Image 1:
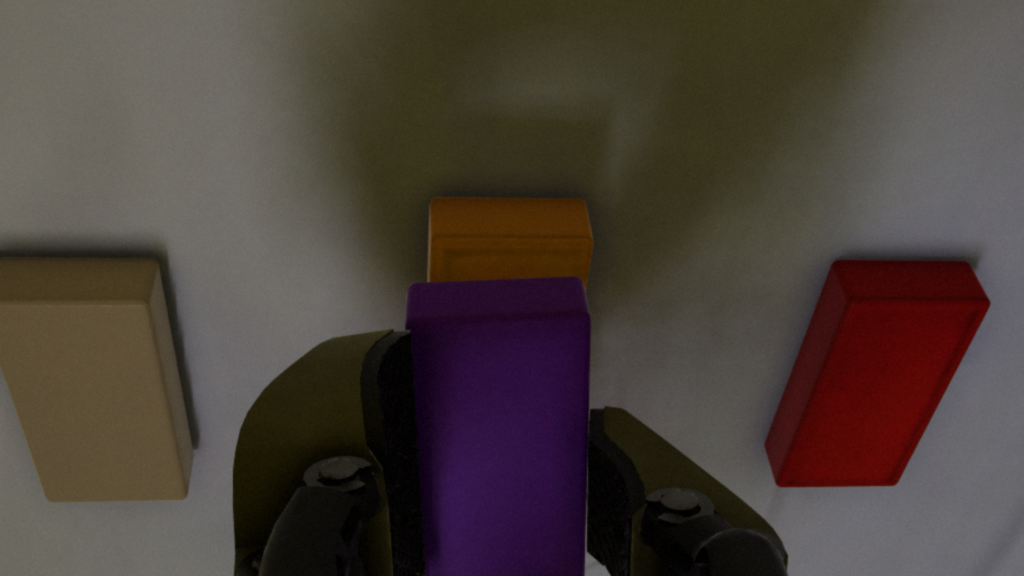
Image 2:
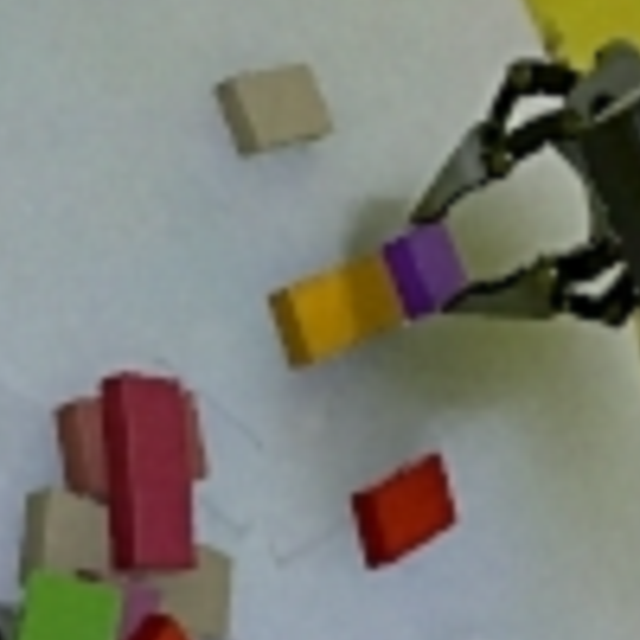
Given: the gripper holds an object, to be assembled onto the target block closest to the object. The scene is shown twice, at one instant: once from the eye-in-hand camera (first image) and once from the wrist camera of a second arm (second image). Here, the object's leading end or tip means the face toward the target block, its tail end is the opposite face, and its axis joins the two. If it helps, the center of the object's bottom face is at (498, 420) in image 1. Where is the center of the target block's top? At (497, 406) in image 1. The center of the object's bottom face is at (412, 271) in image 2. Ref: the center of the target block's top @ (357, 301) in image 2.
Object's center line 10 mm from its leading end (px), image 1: (501, 456)
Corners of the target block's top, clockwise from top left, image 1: (429, 238), (597, 239), (548, 532), (420, 535)
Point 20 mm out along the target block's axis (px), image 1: (504, 486)
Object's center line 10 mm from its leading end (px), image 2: (433, 261)
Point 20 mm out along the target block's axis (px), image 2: (394, 285)
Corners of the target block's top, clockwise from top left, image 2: (287, 285), (396, 244), (420, 315), (313, 364)
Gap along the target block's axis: 0.0194 m
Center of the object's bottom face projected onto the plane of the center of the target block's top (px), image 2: (377, 286)
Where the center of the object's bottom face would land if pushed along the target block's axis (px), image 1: (491, 342)
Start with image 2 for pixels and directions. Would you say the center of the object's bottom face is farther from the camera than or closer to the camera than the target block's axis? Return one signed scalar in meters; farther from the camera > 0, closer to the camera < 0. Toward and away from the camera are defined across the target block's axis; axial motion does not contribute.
0.0188
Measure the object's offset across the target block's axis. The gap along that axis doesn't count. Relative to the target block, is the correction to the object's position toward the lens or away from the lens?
Toward the lens
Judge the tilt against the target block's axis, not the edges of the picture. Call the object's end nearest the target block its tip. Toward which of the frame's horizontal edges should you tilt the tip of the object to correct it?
Toward the top edge
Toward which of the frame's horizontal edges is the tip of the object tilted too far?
Toward the bottom edge
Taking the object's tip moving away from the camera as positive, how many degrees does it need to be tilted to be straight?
12.5°
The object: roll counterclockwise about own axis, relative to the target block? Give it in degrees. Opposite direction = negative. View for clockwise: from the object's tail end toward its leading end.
4.2
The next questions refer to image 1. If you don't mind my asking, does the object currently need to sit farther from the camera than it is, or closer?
farther
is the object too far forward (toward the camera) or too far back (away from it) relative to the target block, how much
too far forward, 19.0 mm
